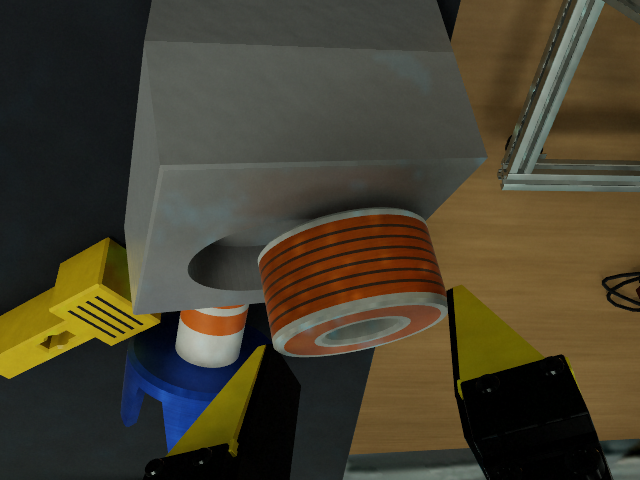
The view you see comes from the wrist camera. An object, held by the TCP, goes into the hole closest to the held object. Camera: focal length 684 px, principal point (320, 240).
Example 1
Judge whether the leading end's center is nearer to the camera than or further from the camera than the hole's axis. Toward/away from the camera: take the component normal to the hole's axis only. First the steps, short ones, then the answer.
Leading end at (342, 244), hole at (279, 258)
Gap along the axis ≈ 1.7 mm
Pushed straight in, it lands at (340, 238)
Its miss has a component of 7.0 px nearer to the camera
Scale that way ≈ 1.36 px/mm
Offset = 7.0 / 1.36 = 5.1 mm
So: Nearer
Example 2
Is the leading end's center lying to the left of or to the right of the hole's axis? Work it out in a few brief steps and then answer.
Leading end at (342, 244), hole at (279, 258)
Gap along the axis ≈ 1.7 mm
Pushed straight in, it lands at (340, 238)
Its miss has a component of 64.2 px to the right
Scale that way ≈ 3.84 px/mm
Offset = 64.2 / 3.84 = 16.7 mm
So: Right
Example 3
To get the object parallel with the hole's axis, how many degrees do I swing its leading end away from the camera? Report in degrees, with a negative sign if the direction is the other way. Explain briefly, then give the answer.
If it were straight, the object would be seen about 69° from end-on
It's seen about 70° from end-on
Its back end leans 70 - 69 = 1° further from the camera, so its leading end points nearer to the camera
So: +1
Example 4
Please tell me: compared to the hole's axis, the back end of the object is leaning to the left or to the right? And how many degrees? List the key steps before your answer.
Leading end at (342, 244)
20 mm back along its center line: (359, 318)
If it were straight, that would be at (358, 318)
The difference has a component of 0.7 px to the right
At about 4.07 px/mm, that's 0.7 / 4.07 = 0.2 mm
Its back end leans asin(0.2 / 20) = 1° that way, so its leading end points to the left
So: 1 deg right
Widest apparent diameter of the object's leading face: 172 px
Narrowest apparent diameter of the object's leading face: 60 px
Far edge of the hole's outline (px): (288, 285)
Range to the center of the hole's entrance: 18.1 cm
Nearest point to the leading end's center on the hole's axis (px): (280, 264)
